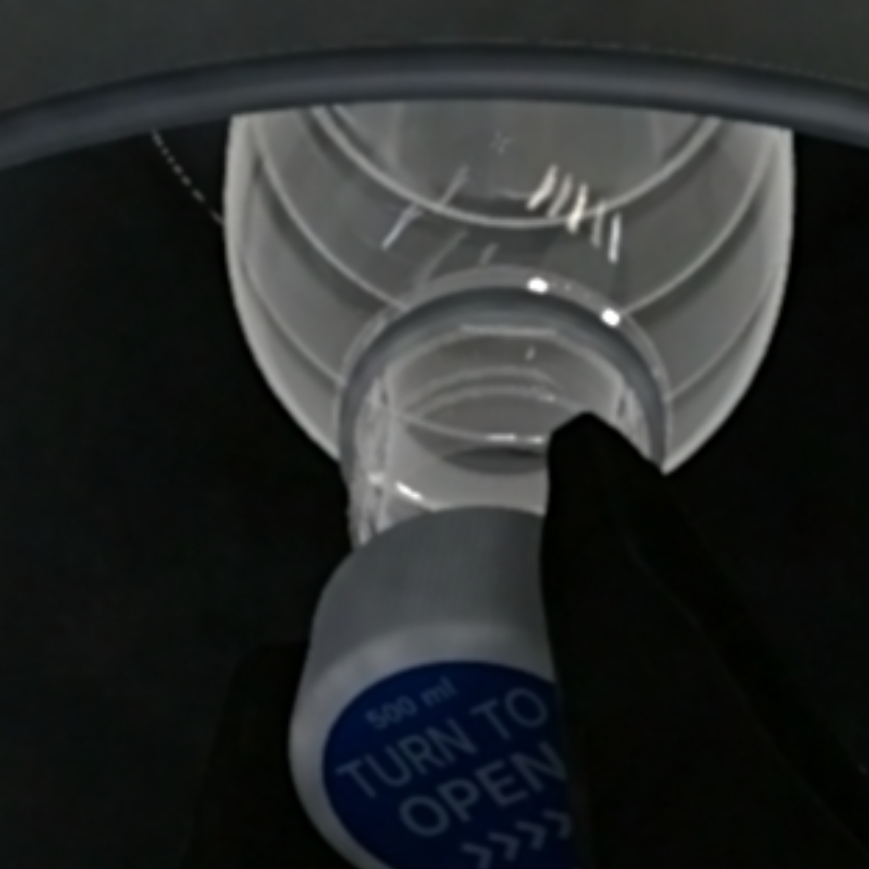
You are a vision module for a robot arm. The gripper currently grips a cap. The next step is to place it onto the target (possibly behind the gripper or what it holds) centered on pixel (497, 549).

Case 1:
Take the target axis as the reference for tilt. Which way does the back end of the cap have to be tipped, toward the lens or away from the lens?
Away from the lens
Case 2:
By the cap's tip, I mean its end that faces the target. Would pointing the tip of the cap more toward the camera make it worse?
No
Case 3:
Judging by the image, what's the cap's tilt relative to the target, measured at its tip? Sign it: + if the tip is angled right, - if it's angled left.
4.1°
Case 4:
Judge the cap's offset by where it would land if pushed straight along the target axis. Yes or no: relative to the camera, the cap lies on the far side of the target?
Yes
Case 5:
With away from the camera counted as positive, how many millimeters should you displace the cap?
-2.0 mm
